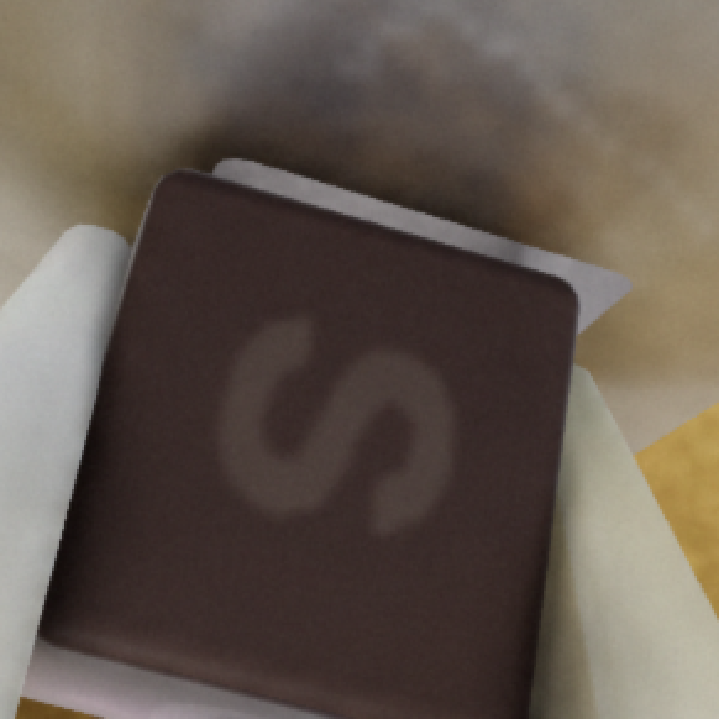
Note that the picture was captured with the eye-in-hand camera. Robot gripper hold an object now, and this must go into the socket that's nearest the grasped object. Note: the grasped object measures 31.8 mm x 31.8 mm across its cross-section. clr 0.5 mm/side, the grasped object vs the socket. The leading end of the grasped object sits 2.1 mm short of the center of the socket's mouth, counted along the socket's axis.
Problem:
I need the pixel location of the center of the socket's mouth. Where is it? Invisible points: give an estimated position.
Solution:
[375, 292]

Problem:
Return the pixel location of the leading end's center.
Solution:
[331, 286]

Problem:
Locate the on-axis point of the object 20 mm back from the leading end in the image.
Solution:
[273, 546]

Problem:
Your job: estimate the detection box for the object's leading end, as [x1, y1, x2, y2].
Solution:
[116, 152, 589, 393]

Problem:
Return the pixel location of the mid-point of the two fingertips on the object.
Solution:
[303, 379]

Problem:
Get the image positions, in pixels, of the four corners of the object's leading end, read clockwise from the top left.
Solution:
[167, 152], [589, 276], [460, 393], [116, 295]

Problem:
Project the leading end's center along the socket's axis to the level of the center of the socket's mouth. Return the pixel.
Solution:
[336, 262]

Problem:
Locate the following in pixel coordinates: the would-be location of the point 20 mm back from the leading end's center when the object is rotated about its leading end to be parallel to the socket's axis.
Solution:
[274, 545]

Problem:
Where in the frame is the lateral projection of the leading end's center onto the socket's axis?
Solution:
[371, 316]

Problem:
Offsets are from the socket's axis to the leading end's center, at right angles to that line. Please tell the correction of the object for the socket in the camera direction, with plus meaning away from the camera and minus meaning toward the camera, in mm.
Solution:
+4 mm

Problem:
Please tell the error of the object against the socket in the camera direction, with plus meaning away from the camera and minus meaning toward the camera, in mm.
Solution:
-4 mm

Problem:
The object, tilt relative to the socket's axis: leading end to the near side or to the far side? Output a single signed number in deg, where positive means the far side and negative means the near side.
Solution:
-1

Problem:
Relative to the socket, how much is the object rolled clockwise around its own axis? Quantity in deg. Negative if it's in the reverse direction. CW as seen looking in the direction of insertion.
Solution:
-1

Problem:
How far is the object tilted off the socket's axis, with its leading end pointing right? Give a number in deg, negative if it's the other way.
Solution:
0

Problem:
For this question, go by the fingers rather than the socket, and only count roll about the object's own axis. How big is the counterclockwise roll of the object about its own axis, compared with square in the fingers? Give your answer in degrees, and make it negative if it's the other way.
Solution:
+1
